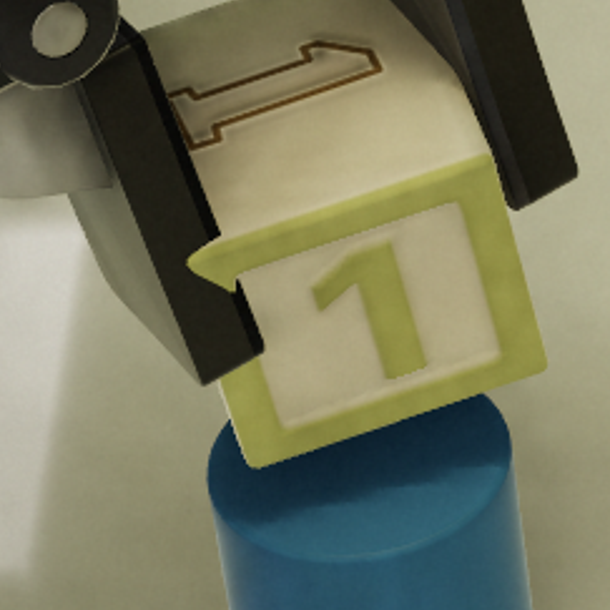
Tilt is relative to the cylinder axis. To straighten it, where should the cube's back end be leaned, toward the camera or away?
It should be leaned away from the camera.
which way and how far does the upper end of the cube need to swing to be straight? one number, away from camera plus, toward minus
+7°
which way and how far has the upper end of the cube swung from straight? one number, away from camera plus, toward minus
-7°
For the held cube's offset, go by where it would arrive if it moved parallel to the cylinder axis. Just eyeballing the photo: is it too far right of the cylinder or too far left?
It's too far right.
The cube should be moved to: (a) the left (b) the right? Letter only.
a
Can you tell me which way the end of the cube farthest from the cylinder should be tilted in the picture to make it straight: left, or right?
Right
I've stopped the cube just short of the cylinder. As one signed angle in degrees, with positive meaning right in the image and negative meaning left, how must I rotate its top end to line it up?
6°
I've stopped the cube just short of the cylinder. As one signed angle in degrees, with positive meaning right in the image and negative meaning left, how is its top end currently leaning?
-6°
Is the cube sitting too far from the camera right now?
Yes
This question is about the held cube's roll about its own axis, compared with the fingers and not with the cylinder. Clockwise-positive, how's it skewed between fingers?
+14°
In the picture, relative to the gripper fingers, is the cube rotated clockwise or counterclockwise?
It's rotated clockwise.
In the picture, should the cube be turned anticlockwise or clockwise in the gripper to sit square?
anticlockwise
